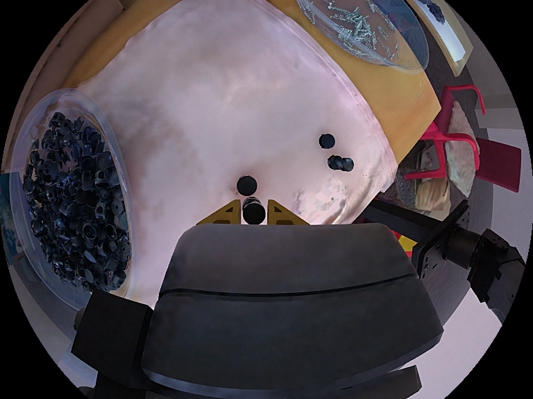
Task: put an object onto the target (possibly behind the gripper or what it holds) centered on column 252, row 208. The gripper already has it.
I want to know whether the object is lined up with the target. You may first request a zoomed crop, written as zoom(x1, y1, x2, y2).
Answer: zoom(210, 170, 310, 270)
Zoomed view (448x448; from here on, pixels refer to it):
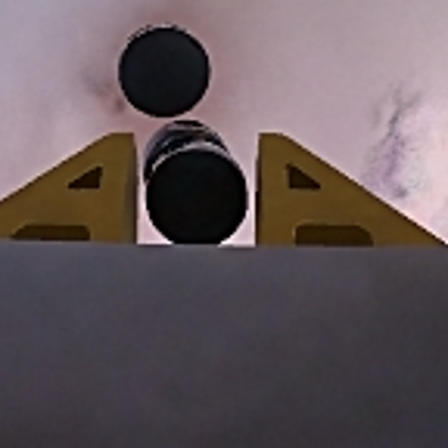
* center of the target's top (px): [189, 173]
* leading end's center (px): [195, 187]
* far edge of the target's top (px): [204, 214]
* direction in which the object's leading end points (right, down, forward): [-0.08, -0.13, 0.99]
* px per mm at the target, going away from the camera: 5.4
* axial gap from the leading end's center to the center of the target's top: 9 mm
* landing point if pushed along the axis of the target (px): [191, 175]
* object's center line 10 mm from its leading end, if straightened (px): [202, 204]
